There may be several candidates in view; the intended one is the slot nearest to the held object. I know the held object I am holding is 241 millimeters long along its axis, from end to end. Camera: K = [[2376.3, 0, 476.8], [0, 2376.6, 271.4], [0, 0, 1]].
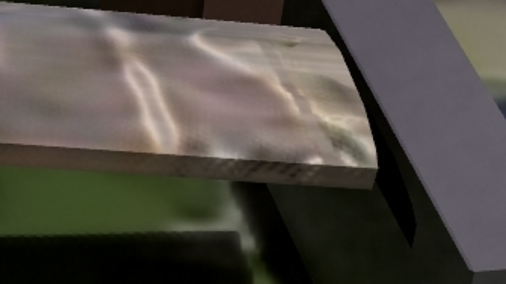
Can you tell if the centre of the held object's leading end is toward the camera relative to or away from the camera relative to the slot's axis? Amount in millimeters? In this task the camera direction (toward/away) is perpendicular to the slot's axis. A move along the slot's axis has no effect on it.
Away, 2 mm
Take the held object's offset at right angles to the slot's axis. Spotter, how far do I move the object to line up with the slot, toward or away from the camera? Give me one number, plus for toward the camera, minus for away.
+2 mm
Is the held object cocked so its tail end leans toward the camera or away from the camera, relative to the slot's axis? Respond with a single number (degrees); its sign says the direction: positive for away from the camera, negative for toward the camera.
0
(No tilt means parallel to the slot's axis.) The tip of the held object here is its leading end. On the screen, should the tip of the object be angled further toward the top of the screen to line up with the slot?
Yes
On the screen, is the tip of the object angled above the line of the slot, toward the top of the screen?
No
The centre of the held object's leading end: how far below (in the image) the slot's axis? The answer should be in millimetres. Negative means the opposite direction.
-10
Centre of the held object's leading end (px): (346, 98)
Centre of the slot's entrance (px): (375, 150)
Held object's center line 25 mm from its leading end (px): (217, 88)
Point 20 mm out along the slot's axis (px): (272, 156)
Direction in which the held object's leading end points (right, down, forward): [0.92, 0.04, 0.38]
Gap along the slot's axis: 4 mm
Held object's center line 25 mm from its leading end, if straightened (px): (217, 104)
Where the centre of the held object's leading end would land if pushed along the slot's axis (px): (367, 96)
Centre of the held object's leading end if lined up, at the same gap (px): (354, 152)
